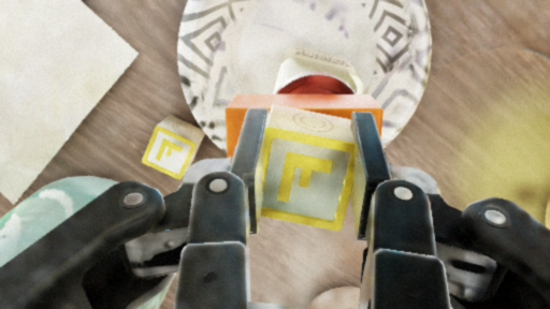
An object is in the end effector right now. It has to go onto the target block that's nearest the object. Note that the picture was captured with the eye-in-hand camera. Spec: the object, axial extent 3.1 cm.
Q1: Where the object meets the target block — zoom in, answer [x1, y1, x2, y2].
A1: [180, 0, 470, 290]
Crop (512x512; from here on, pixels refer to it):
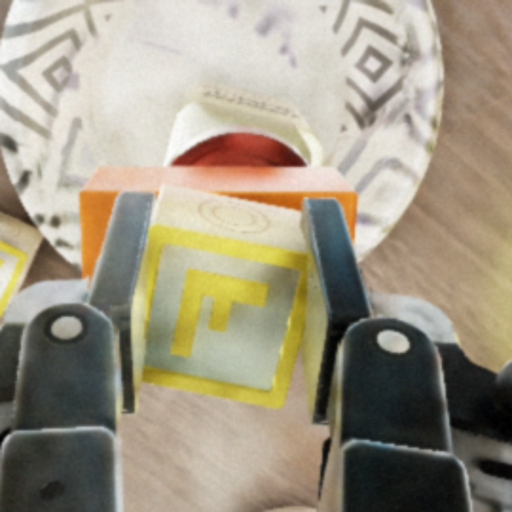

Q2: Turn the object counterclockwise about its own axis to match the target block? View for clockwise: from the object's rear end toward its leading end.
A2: yes

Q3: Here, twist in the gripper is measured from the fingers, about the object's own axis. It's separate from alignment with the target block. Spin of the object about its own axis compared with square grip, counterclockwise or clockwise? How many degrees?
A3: clockwise, 10°

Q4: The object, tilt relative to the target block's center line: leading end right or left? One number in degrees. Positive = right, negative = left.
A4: 1

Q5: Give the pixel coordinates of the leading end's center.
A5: (217, 262)

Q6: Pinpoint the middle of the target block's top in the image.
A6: (216, 256)

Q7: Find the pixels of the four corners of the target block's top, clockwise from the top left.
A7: (76, 190), (360, 192), (349, 319), (82, 315)

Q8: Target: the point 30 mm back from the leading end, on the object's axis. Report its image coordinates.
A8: (218, 318)

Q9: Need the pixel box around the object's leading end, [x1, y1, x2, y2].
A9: [137, 182, 303, 337]

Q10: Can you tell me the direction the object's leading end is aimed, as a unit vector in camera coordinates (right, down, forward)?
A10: [0.06, -0.34, 0.94]

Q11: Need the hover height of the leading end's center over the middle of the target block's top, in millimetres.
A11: 4 mm

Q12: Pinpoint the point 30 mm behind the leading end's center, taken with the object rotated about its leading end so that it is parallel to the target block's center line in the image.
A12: (220, 317)

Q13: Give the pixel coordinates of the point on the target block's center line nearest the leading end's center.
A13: (216, 262)

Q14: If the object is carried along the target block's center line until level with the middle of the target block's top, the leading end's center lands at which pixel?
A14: (217, 255)
